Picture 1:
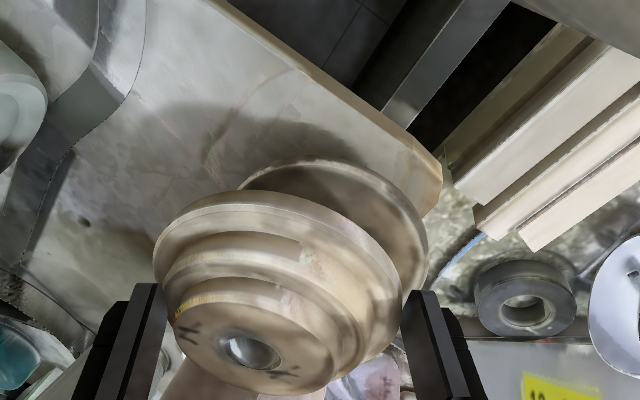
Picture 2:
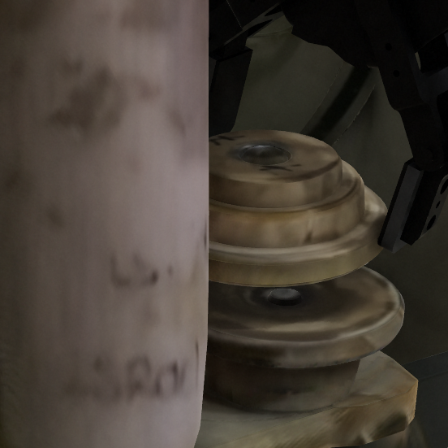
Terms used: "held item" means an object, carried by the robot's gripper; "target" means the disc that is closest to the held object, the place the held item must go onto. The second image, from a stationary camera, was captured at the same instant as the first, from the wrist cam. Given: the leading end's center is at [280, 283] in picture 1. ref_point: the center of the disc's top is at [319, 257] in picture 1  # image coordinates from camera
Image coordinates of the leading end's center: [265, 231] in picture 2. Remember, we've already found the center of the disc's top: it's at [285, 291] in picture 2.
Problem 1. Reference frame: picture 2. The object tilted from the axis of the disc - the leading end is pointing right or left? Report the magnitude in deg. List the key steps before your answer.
Leading end at [265, 231]
30 mm back along its center line: [266, 159]
If it were straight, that would be at [268, 156]
The difference has a component of 1.8 px left
At about 2.63 px/mm, that's 1.8 / 2.63 = 0.7 mm
Its tail end leans asin(0.7 / 30) = 1° that way, so its leading end points right
Answer: right, 1°
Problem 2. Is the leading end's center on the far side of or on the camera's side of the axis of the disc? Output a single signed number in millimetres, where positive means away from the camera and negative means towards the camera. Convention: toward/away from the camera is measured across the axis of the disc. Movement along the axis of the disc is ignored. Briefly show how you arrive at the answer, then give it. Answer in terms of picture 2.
Picture 2: leading end at [265, 231], disc at [285, 291]
Picture 1: leading end at [280, 283], disc at [319, 257]
Let g be the gap along the axis, d the offset away from picture 2's camera, and s the offset to the right in picture 2
s ≈ -9.2 mm
In picture 2 it looks 23.3 mm out along the axis: 0.93 g + 0.38 d = 23.3
In picture 1 it looks 15.1 mm out along the axis: 0.67 g - 0.59 d - 0.46 s = 15.1
Solving: g = 22.3 mm, d = 6.9 mm
Answer: 6.9
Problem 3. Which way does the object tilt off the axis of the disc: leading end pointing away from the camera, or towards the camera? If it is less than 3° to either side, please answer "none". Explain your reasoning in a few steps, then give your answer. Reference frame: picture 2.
Leading end at [265, 231]
30 mm back along its center line: [266, 159]
If it were straight, that would be at [268, 156]
The difference has a component of 2.2 px towards the camera
At about 0.68 px/mm, that's 2.2 / 0.68 = 3.2 mm
Its tail end leans asin(3.2 / 30) = 6° that way, so its leading end points away from the camera
Answer: away
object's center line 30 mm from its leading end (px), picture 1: [256, 351]
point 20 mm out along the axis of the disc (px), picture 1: [308, 288]
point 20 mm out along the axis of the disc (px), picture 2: [288, 243]
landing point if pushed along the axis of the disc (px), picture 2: [262, 283]
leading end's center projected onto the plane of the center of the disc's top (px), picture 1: [295, 249]
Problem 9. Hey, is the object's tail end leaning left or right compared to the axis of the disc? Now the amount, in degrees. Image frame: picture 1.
right, 3°
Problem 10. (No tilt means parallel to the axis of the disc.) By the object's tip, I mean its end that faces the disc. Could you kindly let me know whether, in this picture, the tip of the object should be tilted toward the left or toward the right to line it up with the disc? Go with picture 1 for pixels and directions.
The tip should be tilted toward the right.
